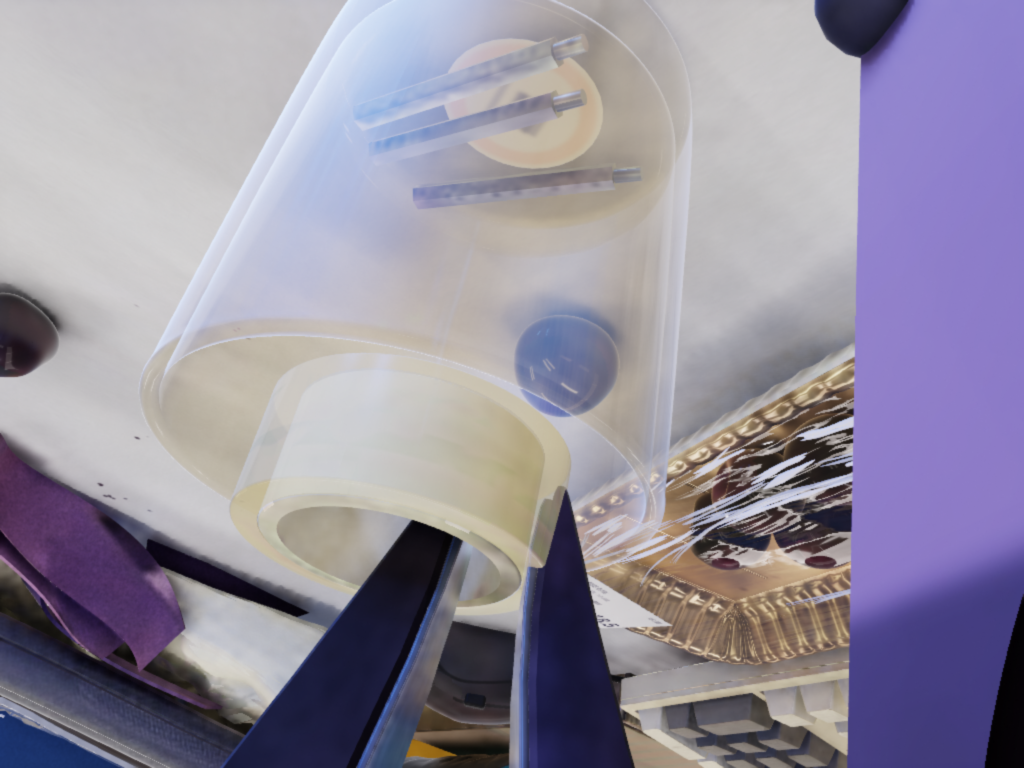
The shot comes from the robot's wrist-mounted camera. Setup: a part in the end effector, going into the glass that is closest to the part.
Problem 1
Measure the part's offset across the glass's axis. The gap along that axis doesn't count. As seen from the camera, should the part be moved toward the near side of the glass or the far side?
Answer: far
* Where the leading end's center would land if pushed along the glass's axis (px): (423, 431)
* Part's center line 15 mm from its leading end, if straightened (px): (393, 540)
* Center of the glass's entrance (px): (400, 478)
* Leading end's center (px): (421, 439)
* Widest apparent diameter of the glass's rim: 501 px
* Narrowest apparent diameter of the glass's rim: 211 px

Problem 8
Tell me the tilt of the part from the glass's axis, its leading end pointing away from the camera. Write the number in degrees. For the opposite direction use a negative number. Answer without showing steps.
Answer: -1
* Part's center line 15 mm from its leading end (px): (393, 541)
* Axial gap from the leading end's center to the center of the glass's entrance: 1.2 mm
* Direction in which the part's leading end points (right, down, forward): [0.19, -0.83, 0.52]
